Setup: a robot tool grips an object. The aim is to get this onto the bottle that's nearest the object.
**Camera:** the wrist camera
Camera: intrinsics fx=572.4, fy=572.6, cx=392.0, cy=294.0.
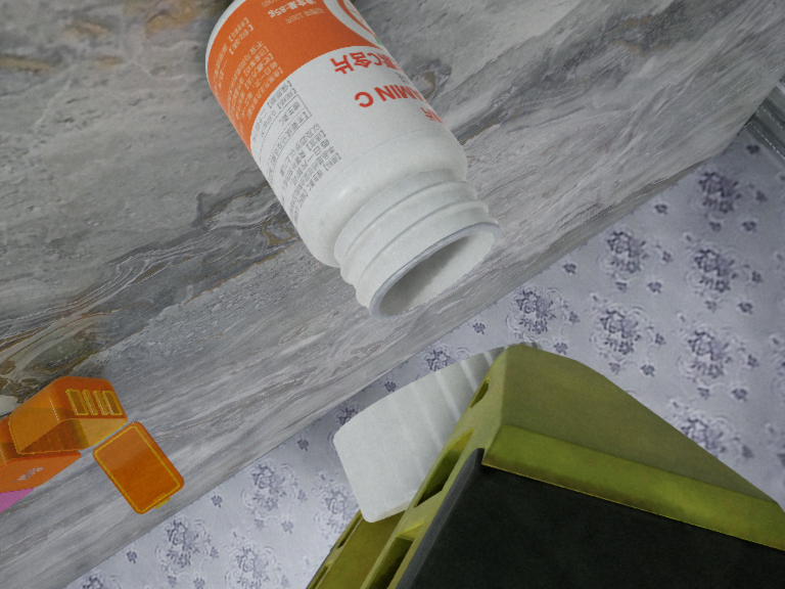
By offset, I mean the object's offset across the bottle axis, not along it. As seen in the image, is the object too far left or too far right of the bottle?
Too far left
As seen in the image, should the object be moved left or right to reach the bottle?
Right
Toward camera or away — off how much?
18.7 mm toward the camera.
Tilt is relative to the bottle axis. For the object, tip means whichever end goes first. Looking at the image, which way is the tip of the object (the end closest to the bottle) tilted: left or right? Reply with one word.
right
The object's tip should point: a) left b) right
a
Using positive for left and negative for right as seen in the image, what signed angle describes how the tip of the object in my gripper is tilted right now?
-7.4°
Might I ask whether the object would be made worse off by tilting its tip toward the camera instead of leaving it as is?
No
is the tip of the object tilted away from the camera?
yes
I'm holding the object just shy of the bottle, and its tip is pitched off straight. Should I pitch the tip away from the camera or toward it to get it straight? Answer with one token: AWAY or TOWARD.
TOWARD
